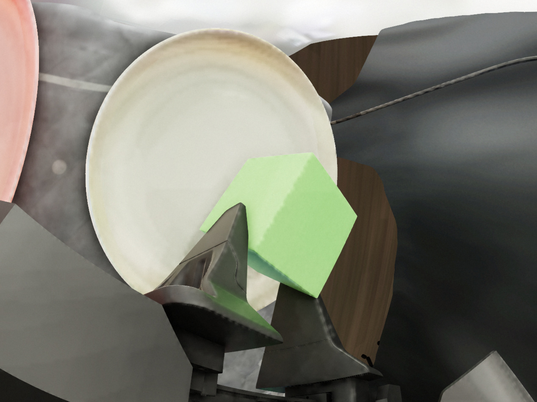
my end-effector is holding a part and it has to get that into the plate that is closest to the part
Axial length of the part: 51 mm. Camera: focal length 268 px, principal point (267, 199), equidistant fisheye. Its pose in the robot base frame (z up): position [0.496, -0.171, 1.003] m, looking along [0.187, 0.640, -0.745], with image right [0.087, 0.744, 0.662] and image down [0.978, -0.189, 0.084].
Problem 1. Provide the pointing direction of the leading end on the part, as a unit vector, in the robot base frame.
[0.03, 0.04, -1.00]

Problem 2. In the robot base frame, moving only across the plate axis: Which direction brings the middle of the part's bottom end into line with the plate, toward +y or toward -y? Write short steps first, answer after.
Move toward the bottom of the picture ≈ -26.0 mm, along [0.96, -0.27, 0.00]
Move away from the viewer ≈ 4.9 mm, along [0.27, 0.96, 0.00]
y: -26.0 × -0.27 + 4.9 × 0.96 = 11.7 mm
Answer: +y

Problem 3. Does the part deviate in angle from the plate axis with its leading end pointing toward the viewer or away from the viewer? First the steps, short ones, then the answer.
If it were straight, the part would be seen about 39° from end-on
It's seen about 36° from end-on
Its back end leans 39 - 36 = 3° toward the viewer, so its leading end points away from the viewer
Answer: away

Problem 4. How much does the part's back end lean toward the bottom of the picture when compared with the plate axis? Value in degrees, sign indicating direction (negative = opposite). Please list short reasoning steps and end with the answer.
Leading end at (252, 217)
50 mm back along its center line: (317, 229)
If it were straight, that would be at (320, 232)
The difference has a component of 2.1 px toward the top of the picture
At about 2.18 px/mm, that's 2.1 / 2.18 = 1.0 mm
Its back end leans asin(1.0 / 50) = 1° that way, so its leading end points toward the bottom of the picture
Answer: -1

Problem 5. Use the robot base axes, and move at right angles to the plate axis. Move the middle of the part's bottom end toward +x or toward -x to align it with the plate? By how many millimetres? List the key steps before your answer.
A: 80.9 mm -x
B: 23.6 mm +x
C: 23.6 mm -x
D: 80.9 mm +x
Move toward the bottom of the picture ≈ -26.0 mm, along [0.96, -0.27, 0.00]
Move away from the viewer ≈ 4.9 mm, along [0.27, 0.96, 0.00]
x: -26.0 × 0.96 + 4.9 × 0.27 = -23.6 mm
Answer: C

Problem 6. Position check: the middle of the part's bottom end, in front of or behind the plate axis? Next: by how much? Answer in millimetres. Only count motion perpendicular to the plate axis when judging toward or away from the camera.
4.9 mm in front

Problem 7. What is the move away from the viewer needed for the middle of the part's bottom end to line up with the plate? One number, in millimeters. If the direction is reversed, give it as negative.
4.9

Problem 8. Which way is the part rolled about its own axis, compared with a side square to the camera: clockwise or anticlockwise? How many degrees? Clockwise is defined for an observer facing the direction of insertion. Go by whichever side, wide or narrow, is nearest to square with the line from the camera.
26° clockwise

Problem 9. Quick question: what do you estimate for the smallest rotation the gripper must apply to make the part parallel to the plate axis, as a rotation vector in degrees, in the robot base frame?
[-2, 2, 0]

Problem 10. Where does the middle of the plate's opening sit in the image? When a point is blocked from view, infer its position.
(250, 174)

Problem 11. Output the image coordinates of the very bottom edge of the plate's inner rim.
(234, 316)

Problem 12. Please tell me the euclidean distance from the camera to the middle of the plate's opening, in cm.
17.2 cm

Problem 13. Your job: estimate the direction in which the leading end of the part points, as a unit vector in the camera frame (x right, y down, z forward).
[-0.63, -0.06, 0.78]

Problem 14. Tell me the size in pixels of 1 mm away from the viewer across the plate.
1.2

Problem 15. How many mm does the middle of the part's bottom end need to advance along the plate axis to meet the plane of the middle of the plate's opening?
13.3 mm

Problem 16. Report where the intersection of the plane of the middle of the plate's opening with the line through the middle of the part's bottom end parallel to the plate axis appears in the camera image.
(239, 214)

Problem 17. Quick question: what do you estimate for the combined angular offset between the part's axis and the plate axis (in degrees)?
3
